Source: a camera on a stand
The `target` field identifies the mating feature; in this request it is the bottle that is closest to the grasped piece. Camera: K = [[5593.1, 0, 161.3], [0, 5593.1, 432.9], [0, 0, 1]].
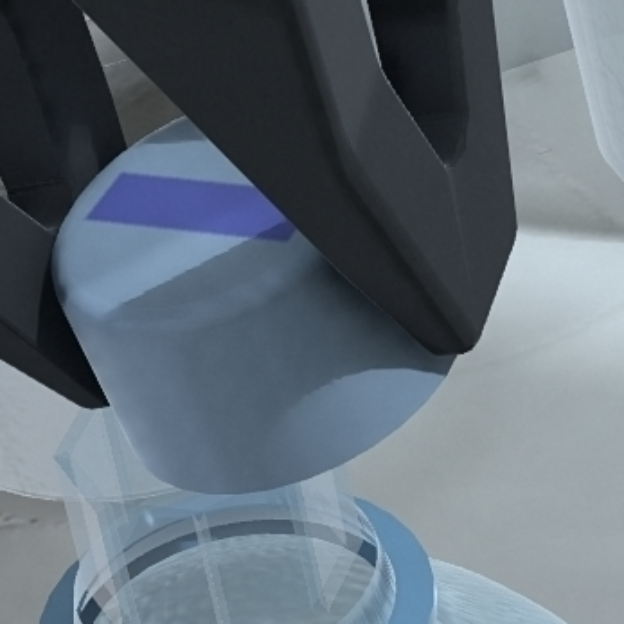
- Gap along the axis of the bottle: 7.0 mm
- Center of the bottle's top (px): [193, 433]
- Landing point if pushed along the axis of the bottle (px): [310, 437]
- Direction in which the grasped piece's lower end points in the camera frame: [0.38, 0.72, 0.57]
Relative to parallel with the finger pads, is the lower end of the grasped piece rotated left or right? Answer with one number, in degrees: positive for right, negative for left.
-0.4
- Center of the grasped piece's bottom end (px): [295, 367]
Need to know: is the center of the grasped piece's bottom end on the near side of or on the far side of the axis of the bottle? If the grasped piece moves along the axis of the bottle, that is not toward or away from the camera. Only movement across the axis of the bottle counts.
Near side
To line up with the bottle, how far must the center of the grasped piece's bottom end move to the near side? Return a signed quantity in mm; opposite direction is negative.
-3.8
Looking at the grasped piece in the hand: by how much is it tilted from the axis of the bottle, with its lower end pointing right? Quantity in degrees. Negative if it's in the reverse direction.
+12.1
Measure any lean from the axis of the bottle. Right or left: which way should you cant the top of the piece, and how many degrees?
Right, 12.1 degrees
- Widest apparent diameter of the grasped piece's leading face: 363 px
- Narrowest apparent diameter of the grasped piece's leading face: 208 px
